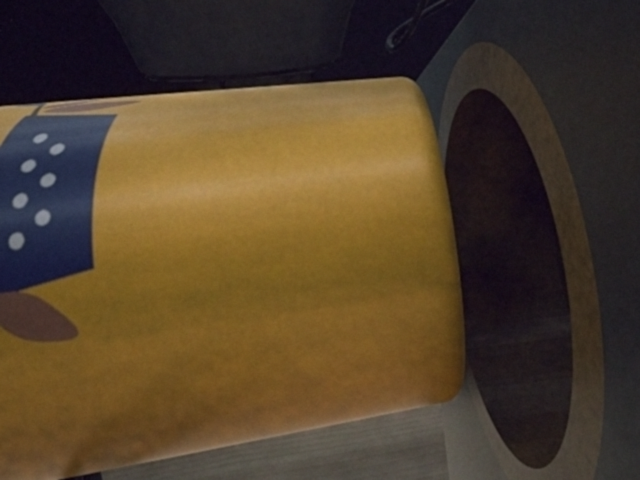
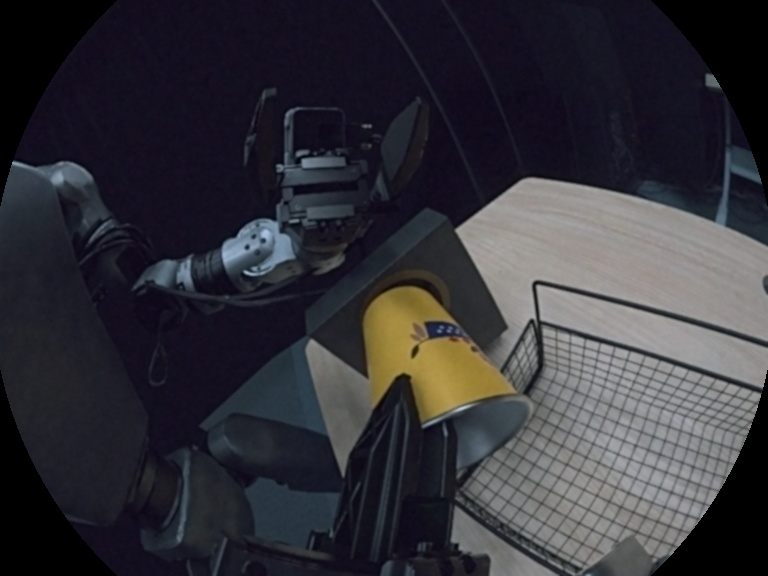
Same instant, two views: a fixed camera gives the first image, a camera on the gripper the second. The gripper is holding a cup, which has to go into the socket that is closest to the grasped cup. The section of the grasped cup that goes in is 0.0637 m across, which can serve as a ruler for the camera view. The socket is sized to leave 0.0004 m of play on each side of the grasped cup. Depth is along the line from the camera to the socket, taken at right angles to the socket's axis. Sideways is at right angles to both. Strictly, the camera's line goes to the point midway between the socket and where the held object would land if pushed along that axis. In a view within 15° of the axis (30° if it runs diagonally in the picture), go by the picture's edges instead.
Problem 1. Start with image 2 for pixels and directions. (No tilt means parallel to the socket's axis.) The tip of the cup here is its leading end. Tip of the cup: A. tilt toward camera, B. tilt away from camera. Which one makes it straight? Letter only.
B
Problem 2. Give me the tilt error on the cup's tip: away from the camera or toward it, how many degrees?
Toward the camera, 2°
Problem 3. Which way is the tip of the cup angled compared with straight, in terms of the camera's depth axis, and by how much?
Toward the camera, 2°
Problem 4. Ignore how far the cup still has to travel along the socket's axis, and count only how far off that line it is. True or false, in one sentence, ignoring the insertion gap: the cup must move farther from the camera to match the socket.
True, it must move farther from the camera.
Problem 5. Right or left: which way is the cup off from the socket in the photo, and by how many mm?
Left, 6 mm
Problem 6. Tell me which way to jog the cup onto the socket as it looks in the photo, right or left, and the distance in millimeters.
Right, 6 millimeters
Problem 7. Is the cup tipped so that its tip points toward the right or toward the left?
Its tip points toward the right.
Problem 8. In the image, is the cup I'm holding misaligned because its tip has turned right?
Yes
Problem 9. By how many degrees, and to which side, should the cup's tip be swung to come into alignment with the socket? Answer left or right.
5 degrees, left
